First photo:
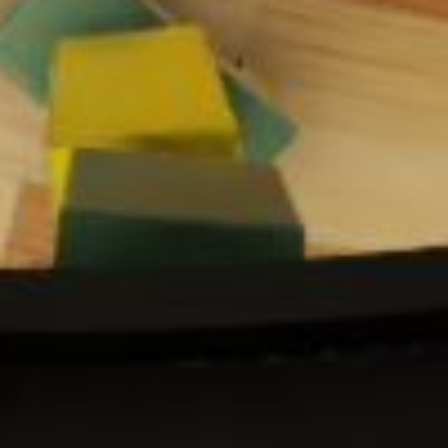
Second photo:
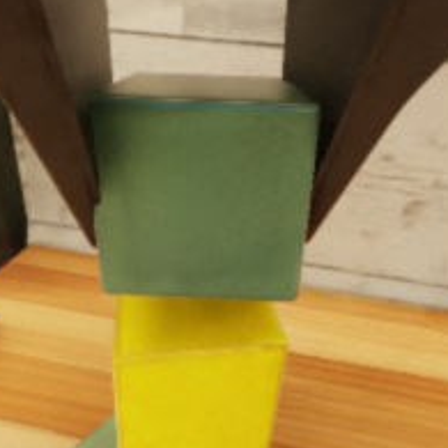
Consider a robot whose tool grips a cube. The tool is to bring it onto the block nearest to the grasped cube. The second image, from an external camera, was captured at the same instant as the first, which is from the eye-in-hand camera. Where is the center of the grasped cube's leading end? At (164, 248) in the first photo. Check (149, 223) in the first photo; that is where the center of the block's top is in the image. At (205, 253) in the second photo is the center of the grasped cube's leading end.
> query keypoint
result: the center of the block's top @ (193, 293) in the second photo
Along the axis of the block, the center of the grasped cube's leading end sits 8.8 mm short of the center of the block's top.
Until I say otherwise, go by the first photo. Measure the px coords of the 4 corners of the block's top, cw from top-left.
(41, 146), (237, 125), (253, 293), (65, 314)

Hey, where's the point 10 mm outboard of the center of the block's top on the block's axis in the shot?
(153, 252)

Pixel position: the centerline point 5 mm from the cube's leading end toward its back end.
(165, 260)

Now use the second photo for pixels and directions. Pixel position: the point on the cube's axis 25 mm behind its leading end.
(207, 111)

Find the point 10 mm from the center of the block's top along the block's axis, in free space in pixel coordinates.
(195, 248)

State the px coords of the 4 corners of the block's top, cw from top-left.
(117, 254), (249, 248), (291, 343), (111, 359)

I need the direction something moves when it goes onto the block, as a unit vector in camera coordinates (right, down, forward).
[-0.07, 0.88, 0.46]

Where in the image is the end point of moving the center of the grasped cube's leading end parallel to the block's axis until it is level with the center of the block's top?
(202, 293)

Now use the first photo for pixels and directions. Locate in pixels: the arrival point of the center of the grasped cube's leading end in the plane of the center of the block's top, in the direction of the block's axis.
(161, 223)

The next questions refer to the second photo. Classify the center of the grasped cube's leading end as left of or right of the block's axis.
Right

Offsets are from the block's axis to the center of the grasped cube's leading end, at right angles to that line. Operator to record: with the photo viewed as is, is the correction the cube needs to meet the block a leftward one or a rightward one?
Leftward

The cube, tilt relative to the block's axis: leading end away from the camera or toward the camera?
Toward

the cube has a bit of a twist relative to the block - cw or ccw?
cw

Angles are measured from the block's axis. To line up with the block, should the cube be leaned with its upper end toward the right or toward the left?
Its upper end should be leaned toward the right.

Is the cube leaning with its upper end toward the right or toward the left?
Its upper end is leaning toward the left.
